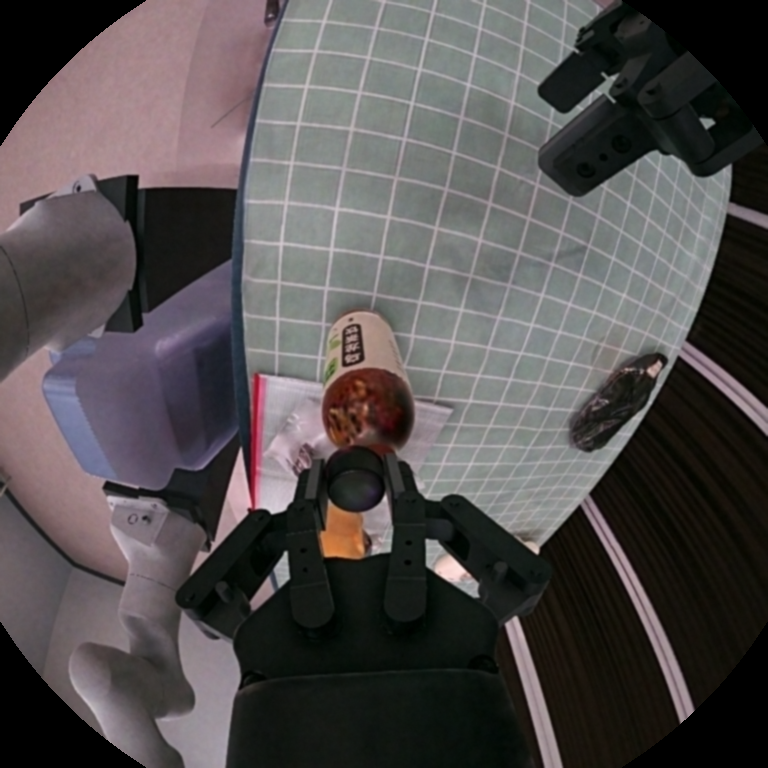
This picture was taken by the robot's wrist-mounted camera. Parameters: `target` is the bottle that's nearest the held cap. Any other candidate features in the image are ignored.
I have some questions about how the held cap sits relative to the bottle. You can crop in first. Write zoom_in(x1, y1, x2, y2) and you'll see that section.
zoom_in(320, 410, 460, 550)
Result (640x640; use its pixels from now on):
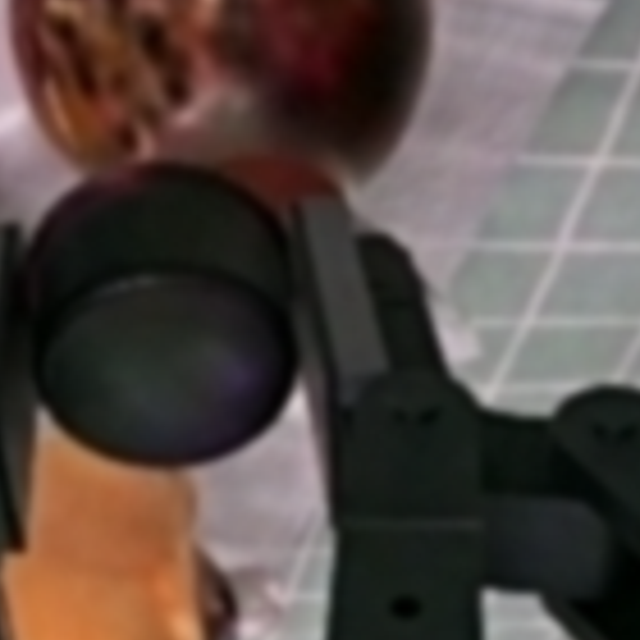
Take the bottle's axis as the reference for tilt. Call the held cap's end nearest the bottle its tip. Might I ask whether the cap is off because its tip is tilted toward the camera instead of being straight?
No
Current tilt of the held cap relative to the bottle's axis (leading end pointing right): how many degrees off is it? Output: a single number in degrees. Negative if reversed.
-1
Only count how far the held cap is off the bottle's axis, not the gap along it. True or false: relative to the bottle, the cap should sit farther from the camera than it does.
False
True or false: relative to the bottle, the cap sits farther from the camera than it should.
True
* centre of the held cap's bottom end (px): [159, 273]
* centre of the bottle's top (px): [248, 230]
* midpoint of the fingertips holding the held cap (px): [161, 301]
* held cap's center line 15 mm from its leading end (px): [164, 347]
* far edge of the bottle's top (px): [252, 297]
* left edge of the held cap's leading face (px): [25, 284]
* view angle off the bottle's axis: 48°
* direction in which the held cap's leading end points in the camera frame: [-0.12, -0.33, 0.93]
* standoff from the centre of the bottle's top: 5 mm
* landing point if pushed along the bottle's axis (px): [157, 246]
